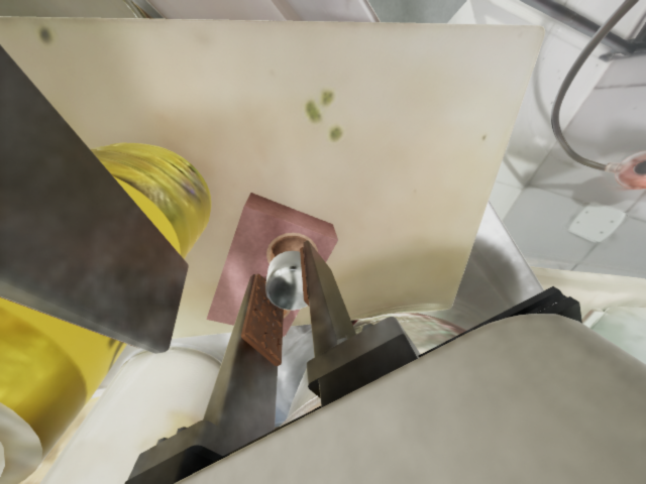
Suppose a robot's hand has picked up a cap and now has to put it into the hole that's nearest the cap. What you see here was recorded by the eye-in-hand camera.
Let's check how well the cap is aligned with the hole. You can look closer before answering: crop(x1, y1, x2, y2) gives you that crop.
crop(250, 220, 360, 330)
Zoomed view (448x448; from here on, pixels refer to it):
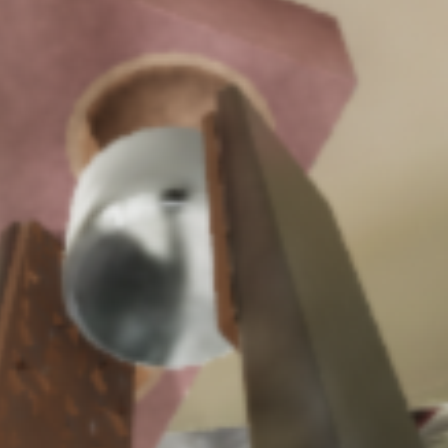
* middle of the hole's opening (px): (172, 145)
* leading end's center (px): (171, 212)
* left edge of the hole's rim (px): (78, 145)
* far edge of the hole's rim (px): (172, 220)
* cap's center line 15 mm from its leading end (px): (172, 270)
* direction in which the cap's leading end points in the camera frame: [-0.12, -0.43, 0.89]
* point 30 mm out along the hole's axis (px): (172, 259)
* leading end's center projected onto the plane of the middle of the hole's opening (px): (171, 156)

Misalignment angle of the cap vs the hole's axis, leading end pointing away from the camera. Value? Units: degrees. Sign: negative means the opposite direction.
4

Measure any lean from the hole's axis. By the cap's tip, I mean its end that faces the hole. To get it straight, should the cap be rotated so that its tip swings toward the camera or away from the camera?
Toward the camera

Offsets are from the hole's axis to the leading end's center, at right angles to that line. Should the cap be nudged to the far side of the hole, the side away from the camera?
No

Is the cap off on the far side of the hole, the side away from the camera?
Yes
